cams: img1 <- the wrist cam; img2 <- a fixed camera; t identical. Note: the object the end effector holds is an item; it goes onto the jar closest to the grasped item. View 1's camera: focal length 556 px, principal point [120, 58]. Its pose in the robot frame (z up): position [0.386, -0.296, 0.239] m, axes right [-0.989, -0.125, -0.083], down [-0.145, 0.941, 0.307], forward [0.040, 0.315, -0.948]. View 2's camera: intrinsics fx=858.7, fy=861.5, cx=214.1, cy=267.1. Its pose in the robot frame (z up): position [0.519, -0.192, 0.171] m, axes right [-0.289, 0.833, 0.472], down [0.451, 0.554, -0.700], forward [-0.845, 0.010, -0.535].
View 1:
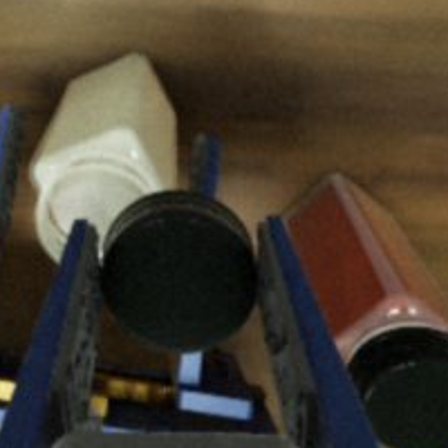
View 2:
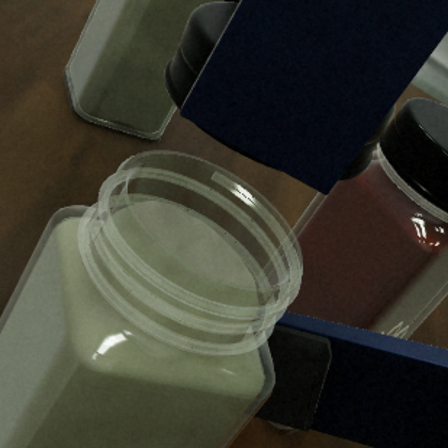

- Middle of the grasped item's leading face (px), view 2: [268, 115]
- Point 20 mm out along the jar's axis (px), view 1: [85, 276]
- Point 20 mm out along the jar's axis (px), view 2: [275, 122]
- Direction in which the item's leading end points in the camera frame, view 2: [-0.37, 0.76, 0.54]
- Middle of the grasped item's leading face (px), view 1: [177, 259]
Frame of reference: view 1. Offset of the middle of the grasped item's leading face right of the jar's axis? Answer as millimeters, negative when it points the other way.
24
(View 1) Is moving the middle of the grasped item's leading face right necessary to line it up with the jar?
No
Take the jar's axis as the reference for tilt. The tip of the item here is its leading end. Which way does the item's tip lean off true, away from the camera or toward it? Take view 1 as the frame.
Away
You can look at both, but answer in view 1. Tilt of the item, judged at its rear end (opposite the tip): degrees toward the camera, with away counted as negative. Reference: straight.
7°
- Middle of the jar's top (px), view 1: [95, 230]
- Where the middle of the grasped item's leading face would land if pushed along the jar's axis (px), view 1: [177, 236]
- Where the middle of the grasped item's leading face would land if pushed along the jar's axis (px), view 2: [240, 159]
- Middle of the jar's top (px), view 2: [214, 216]
